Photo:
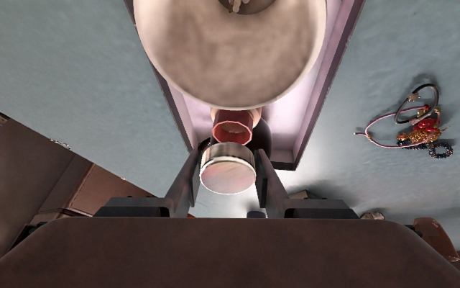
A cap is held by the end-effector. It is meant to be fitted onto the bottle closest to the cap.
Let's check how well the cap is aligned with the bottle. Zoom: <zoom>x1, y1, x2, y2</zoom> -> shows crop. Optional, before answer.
<zoom>190, 110, 290, 210</zoom>
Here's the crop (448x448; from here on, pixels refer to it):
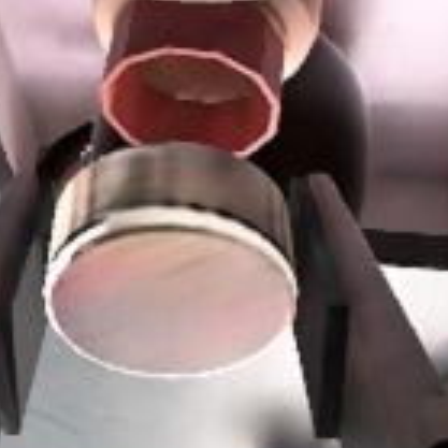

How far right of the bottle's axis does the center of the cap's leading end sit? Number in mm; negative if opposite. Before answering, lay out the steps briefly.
Leading end at x=172, y=223, bottle at x=188, y=109
Gap along the axis ≈ 26.0 mm
Pushed straight on, it lands at x=190, y=108
Its miss has a component of 1.5 px right
Scale that way ≈ 5.18 px/mm
Offset = 1.5 / 5.18 = 0.3 mm
Answer: 0.3

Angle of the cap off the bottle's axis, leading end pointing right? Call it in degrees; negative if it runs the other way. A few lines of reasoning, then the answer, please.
Leading end at x=172, y=223
10 mm back along its center line: x=171, y=267
If it were straight, that would be at x=164, y=273
The difference has a component of 6.2 px right
At about 5.91 px/mm, that's 6.2 / 5.91 = 1.0 mm
Its back end leans asin(1.0 / 10) = 6° that way, so its leading end points left
Answer: -6

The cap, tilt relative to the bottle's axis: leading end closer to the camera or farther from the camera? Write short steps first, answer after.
If it were straight, the cap would be seen about 59° from end-on
It's seen about 48° from end-on
Its back end leans 59 - 48 = 11° closer to the camera, so its leading end points farther from the camera
Answer: Farther
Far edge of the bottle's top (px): x=180, y=160
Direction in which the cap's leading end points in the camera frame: [0.01, -0.69, 0.73]
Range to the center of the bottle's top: 17.7 cm
